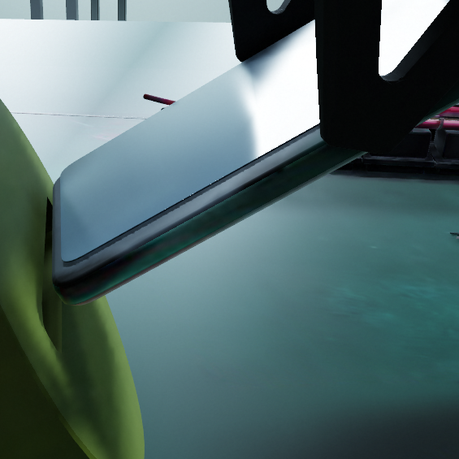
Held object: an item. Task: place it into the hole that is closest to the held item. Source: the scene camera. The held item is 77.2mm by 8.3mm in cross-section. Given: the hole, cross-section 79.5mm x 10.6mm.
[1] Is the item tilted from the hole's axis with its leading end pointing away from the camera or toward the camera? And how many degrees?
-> 2° away
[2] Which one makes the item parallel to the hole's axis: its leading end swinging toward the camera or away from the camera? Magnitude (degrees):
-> 2° toward
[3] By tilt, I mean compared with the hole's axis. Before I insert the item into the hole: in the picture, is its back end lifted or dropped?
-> Lifted
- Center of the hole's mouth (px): (53, 264)
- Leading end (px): (56, 237)
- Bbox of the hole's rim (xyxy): [41, 202, 62, 350]
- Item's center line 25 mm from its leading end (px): (137, 191)
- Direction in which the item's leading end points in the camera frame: [-0.86, 0.47, 0.21]
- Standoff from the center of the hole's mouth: 0.0043 m
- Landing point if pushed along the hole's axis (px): (42, 244)
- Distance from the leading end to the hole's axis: 0.0066 m
